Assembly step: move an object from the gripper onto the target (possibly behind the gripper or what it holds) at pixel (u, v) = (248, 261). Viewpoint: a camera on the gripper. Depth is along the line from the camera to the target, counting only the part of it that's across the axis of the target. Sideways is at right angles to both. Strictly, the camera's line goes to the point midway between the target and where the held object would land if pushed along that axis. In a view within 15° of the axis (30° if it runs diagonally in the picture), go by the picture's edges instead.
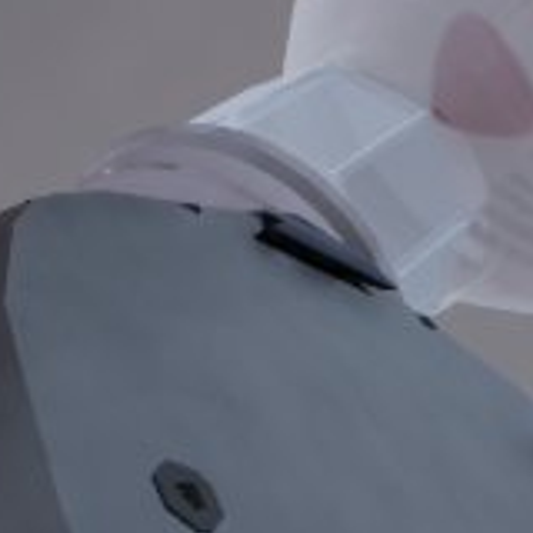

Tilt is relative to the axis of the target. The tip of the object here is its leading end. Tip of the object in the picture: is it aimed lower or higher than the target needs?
higher

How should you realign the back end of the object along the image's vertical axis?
Tilt it up

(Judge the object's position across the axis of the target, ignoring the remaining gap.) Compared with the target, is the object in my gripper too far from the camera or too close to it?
It's too far from the camera.

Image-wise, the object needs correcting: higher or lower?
Higher

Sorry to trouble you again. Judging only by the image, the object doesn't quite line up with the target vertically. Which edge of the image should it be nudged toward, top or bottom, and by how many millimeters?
Top, 1.9 mm

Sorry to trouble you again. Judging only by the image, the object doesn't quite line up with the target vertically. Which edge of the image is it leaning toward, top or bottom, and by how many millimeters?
Bottom, 1.9 mm
